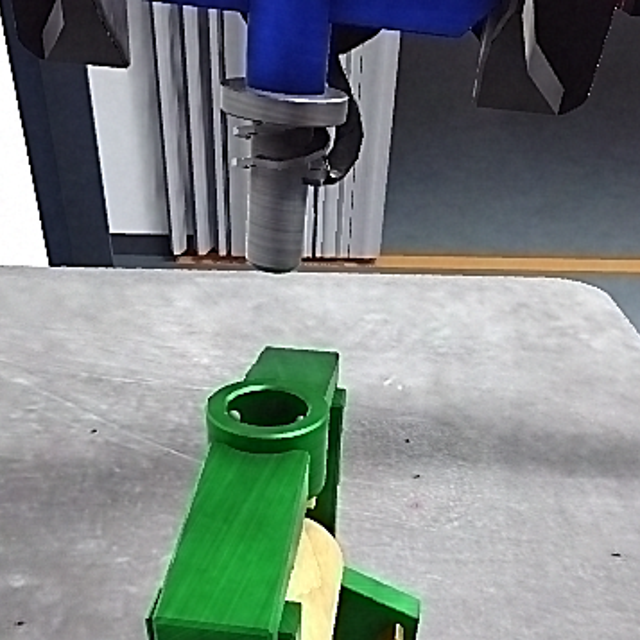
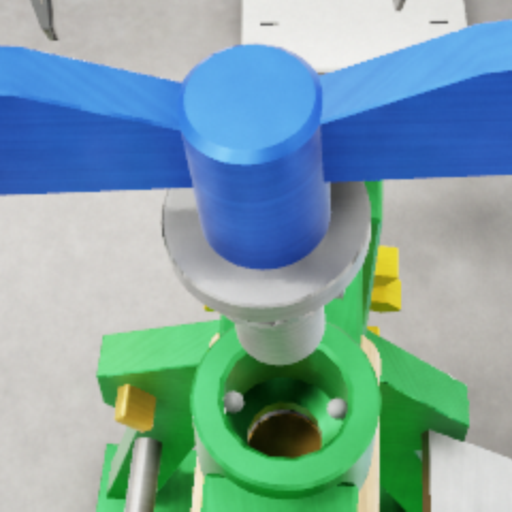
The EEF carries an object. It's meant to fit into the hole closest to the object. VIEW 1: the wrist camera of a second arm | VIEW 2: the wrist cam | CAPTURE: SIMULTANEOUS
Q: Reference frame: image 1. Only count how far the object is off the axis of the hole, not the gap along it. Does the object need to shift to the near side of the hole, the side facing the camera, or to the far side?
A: near
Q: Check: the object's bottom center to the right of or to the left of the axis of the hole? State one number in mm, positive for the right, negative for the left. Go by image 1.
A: 1
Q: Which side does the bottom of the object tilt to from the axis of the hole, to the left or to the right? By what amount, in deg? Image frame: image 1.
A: left, 4°
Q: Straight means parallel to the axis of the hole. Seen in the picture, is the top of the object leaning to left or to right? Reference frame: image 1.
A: right
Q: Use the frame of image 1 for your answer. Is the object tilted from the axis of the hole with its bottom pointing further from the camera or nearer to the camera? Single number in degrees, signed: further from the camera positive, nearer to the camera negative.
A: -1
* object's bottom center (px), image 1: (273, 266)
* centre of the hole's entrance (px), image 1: (267, 405)
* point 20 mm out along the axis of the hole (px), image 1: (267, 318)
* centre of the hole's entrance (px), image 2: (285, 395)
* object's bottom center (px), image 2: (281, 328)
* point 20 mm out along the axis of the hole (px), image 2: (287, 337)
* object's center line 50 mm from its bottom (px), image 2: (251, 110)
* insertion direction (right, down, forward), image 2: [0.01, 0.60, 0.80]
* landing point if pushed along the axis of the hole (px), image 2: (279, 416)
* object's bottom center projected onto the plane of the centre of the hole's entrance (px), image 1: (272, 399)
